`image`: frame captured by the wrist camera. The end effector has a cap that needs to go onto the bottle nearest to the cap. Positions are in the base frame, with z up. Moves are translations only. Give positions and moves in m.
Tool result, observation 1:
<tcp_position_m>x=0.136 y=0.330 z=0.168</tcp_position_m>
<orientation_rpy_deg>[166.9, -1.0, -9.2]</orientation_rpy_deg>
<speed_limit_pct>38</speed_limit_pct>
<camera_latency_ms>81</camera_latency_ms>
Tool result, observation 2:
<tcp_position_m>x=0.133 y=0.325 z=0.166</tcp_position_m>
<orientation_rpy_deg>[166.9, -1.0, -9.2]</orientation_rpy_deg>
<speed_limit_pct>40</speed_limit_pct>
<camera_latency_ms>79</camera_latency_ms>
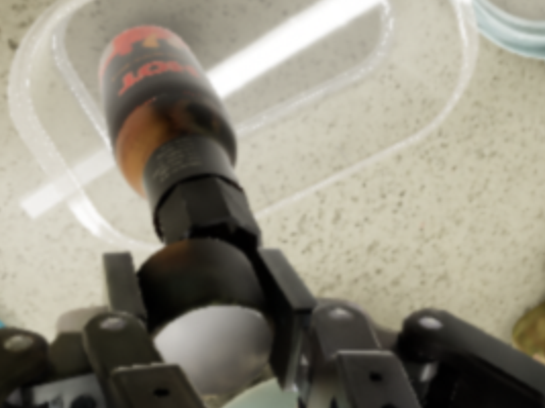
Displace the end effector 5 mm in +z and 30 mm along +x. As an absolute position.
x=0.163 y=0.325 z=0.171
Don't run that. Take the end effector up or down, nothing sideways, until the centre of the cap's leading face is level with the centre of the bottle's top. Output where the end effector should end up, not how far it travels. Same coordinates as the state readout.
x=0.133 y=0.325 z=0.157
